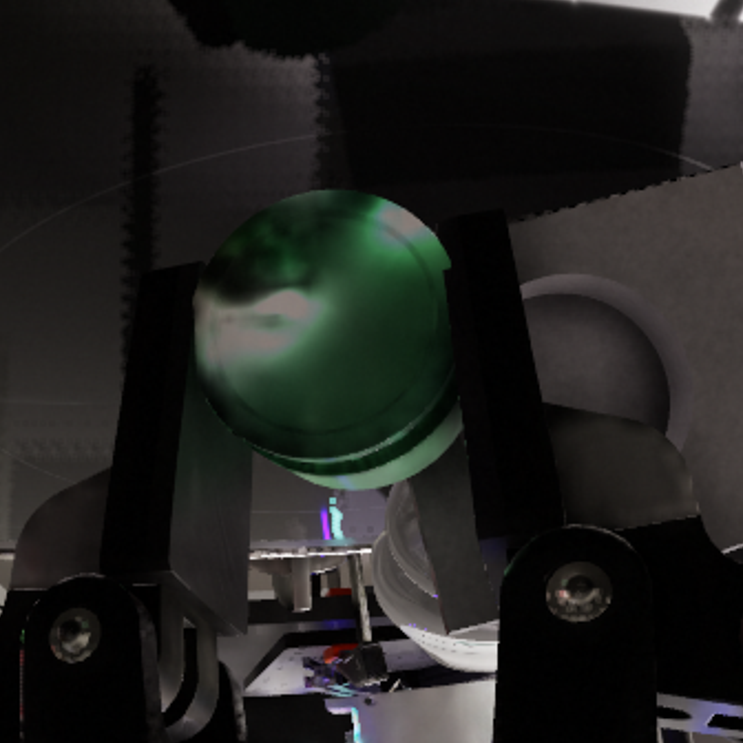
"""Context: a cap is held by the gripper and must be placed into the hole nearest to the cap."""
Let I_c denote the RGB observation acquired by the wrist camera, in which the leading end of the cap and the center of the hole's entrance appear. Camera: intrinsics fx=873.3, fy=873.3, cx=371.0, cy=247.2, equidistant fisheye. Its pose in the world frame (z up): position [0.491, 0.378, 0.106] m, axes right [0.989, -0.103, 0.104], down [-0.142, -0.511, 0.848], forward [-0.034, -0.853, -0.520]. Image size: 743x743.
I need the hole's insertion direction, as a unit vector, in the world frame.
[0.00, -0.96, -0.27]
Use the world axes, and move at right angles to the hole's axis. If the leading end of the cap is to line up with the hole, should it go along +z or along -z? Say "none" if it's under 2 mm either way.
+z
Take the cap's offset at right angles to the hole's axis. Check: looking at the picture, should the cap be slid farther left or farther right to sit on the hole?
Farther right
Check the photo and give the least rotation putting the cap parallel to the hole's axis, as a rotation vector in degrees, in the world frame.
[8, 2, -6]
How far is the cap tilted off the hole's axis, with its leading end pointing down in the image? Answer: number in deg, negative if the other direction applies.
7.4
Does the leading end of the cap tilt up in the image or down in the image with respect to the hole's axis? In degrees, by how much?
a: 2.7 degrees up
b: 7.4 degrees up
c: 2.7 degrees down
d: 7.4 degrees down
d
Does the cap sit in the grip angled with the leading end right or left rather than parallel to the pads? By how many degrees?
right, 0.2 degrees
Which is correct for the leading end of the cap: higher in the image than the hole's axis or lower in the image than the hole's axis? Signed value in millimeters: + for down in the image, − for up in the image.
-3.4
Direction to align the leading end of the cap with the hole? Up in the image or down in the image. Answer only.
down
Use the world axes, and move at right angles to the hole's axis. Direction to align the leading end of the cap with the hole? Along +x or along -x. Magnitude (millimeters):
+x, 26.9 mm
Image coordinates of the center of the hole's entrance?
x=575, y=393
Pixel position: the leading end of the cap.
x=357, y=367
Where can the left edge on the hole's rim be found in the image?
x=452, y=397
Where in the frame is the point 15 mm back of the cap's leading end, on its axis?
x=328, y=331
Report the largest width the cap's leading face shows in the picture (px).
244 px
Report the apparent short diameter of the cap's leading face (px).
232 px
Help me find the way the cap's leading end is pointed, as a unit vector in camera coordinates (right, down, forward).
[0.19, 0.38, 0.90]
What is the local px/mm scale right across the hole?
7.7
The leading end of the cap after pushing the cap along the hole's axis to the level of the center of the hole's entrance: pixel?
x=360, y=371
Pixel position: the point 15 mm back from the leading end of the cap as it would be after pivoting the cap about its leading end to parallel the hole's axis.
x=345, y=349
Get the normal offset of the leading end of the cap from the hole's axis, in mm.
27.8 mm
